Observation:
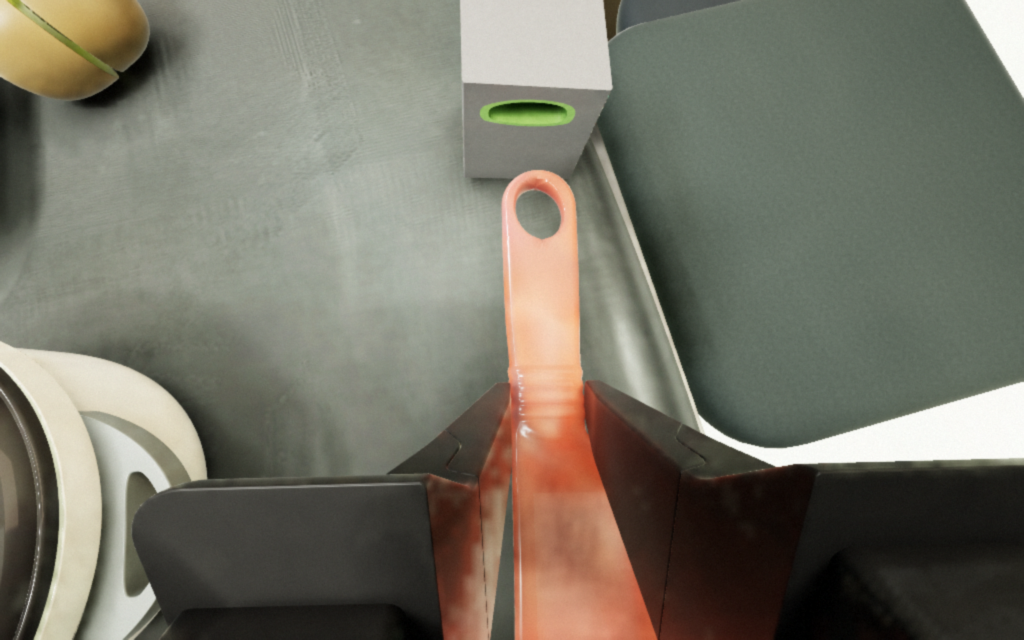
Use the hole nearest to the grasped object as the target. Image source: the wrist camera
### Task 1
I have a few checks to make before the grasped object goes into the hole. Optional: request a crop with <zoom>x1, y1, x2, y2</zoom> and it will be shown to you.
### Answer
<zoom>270, 40, 740, 510</zoom>
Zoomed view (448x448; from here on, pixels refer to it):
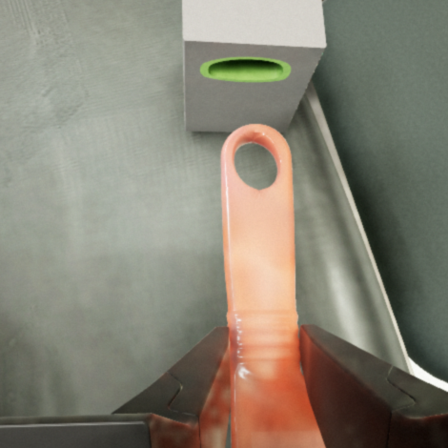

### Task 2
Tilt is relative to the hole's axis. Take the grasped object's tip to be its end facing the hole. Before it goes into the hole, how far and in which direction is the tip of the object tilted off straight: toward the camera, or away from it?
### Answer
2° away from the camera

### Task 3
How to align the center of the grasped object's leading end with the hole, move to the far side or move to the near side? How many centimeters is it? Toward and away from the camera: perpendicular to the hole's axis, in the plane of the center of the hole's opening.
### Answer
0.4 cm to the near side

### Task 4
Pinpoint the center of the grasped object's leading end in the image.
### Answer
[254, 127]

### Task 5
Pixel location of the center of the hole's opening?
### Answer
[245, 70]

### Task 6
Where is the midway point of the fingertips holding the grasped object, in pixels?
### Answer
[260, 342]

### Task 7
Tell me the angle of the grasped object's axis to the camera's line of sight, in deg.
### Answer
56

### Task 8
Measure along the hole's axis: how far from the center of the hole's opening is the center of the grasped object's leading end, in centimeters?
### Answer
2.0 cm

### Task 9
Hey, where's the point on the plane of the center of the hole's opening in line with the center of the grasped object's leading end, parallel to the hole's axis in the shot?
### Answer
[251, 77]

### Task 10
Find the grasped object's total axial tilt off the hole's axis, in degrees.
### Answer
2
